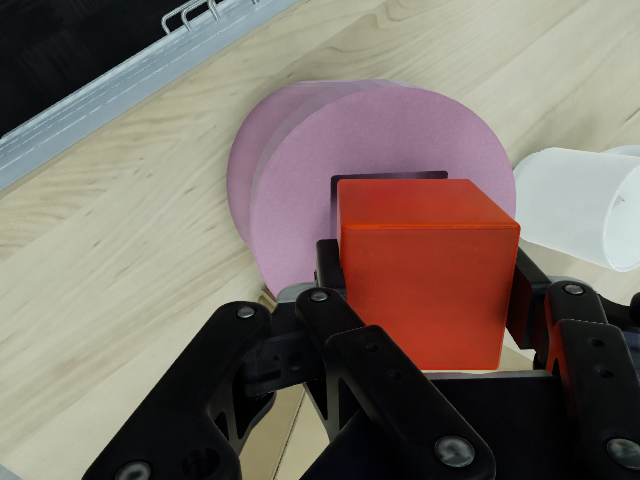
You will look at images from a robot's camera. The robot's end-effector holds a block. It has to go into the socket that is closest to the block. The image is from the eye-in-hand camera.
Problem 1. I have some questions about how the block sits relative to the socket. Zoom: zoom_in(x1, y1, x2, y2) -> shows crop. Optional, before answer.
zoom_in(250, 80, 540, 370)
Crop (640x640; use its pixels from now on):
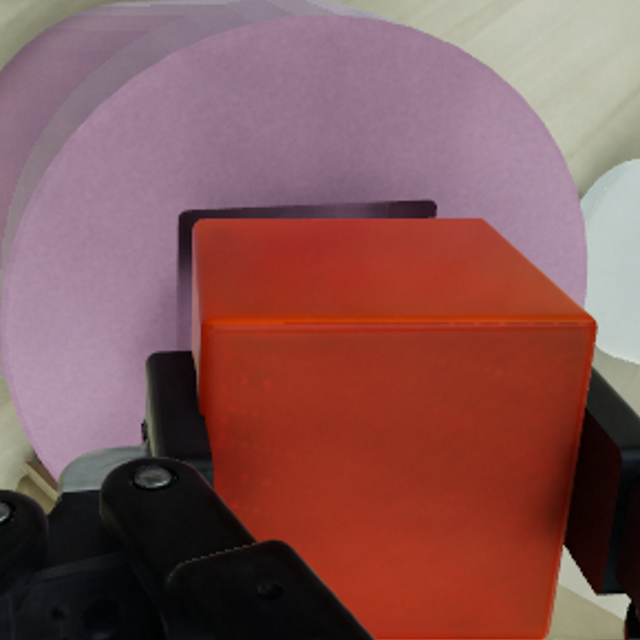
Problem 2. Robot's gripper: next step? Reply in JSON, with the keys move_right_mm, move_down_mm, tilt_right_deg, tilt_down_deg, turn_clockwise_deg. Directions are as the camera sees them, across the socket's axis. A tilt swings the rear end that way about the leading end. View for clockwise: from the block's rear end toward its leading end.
{"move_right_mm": 2.5, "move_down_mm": 7.1, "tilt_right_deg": 8, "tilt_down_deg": 2, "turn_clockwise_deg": 0}
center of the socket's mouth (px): (302, 326)
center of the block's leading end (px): (331, 352)
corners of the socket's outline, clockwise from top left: (176, 210), (437, 199), (413, 429), (176, 445)
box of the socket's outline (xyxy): [176, 199, 437, 445]
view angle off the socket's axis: 27.1°
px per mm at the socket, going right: 4.7
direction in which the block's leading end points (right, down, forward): [0.02, -0.37, 0.93]
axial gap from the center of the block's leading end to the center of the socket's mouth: 29 mm
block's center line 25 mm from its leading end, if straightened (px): (374, 414)
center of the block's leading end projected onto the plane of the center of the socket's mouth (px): (292, 295)
